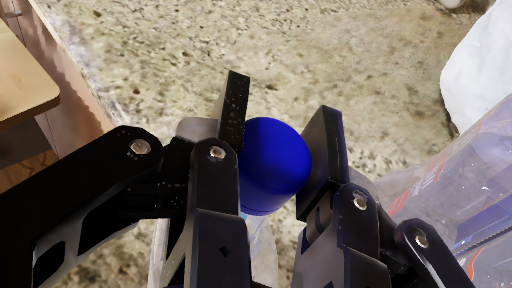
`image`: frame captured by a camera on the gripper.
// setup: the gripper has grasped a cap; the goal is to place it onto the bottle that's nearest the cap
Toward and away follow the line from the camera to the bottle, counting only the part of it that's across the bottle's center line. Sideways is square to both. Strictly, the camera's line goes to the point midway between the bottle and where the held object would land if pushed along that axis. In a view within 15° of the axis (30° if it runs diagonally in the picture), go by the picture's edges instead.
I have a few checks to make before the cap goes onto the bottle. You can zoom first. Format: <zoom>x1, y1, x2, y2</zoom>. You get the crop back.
<zoom>160, 100, 330, 270</zoom>
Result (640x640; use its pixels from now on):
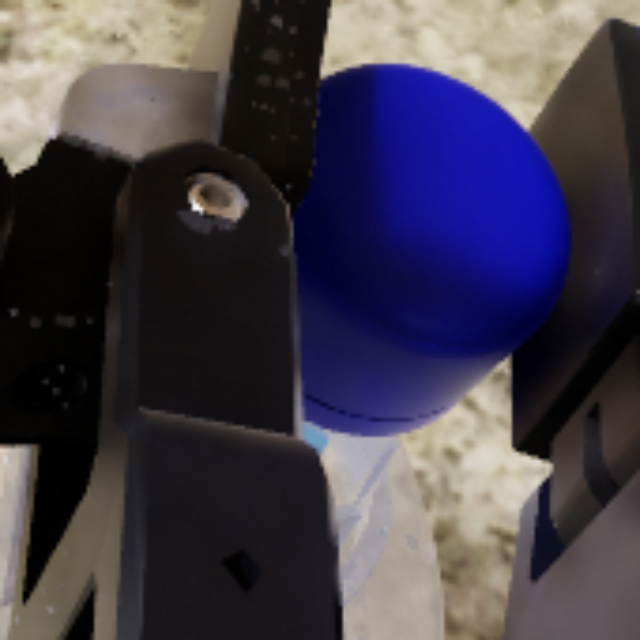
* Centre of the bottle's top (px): (292, 426)
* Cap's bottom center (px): (347, 295)
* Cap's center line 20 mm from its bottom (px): (435, 187)
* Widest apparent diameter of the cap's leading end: 305 px
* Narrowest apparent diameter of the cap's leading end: 246 px
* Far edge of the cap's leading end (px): (399, 191)
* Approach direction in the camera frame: [-0.24, 0.54, 0.80]
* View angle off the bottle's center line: 26.6°
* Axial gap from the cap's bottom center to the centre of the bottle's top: 26 mm
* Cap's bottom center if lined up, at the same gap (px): (348, 317)
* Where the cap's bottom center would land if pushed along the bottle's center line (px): (291, 406)
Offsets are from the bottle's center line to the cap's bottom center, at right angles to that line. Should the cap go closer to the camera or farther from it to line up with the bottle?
Closer
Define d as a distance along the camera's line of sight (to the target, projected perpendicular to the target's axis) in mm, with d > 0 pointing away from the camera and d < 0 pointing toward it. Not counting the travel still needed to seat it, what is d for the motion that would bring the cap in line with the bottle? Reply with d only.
-2
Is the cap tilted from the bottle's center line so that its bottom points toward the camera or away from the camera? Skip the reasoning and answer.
Toward
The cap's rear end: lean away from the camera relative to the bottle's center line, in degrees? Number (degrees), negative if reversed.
3.9
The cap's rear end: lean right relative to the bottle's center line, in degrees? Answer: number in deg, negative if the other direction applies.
7.5
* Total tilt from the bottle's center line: 8.4°
